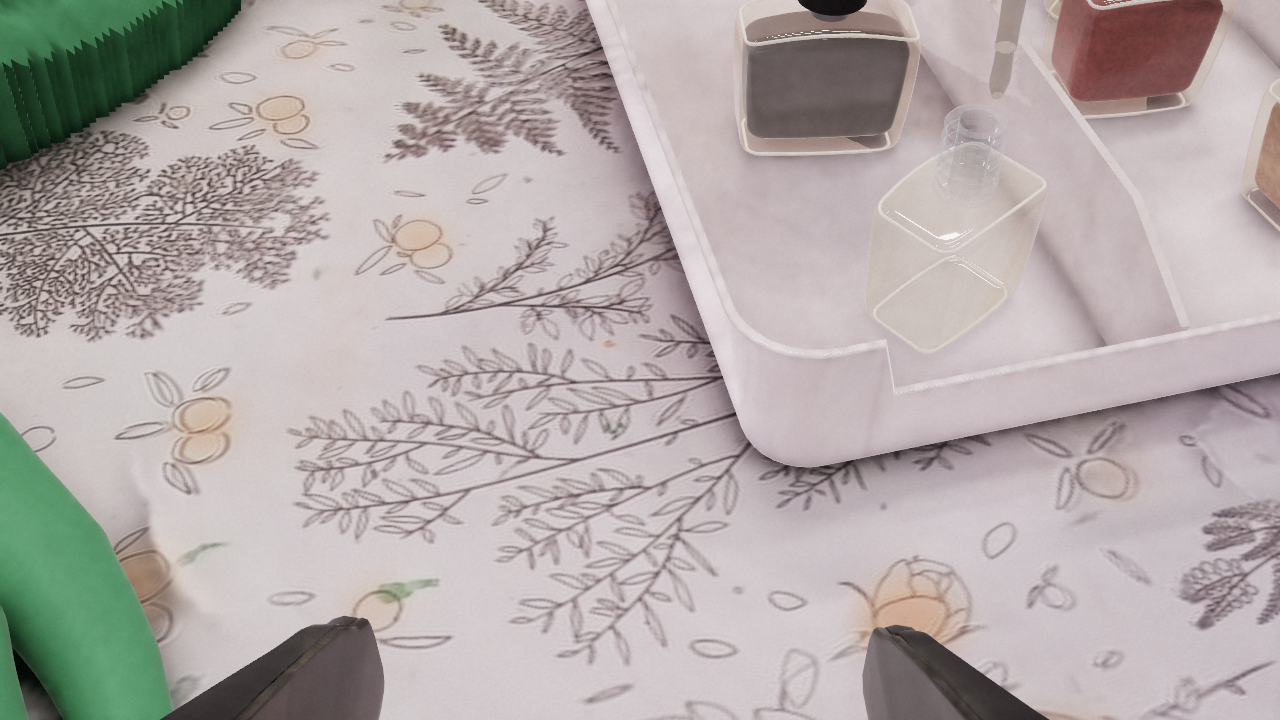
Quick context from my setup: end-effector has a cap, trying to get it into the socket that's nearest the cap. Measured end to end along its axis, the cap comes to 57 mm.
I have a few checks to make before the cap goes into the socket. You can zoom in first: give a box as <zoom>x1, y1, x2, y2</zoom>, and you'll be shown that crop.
<zoom>890, 0, 1130, 240</zoom>
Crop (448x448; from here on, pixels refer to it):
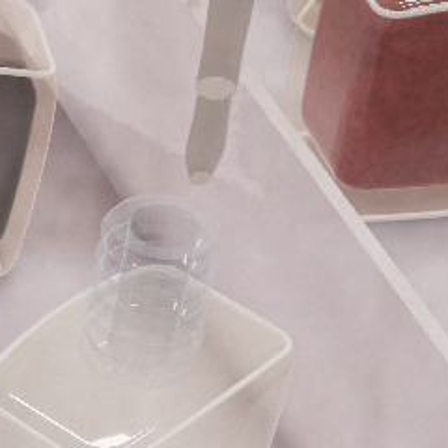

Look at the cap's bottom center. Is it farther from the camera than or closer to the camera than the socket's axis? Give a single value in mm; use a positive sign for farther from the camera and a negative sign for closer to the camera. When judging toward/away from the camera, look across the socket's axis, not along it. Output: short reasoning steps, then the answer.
Bottom at [199, 178], socket at [164, 226]
Gap along the axis ≈ 2.8 mm
Pushed straight in, it lands at [194, 202]
Its miss has a component of 28.2 px farther from the camera
Scale that way ≈ 6.47 px/mm
Offset = 28.2 / 6.47 = 4.4 mm
=> 4.4

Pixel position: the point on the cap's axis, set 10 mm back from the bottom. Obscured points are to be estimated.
[216, 88]

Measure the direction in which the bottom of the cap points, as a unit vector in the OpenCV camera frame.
[0.05, 0.67, 0.74]

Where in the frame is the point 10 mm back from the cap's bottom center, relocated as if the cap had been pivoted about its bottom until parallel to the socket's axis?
[219, 88]
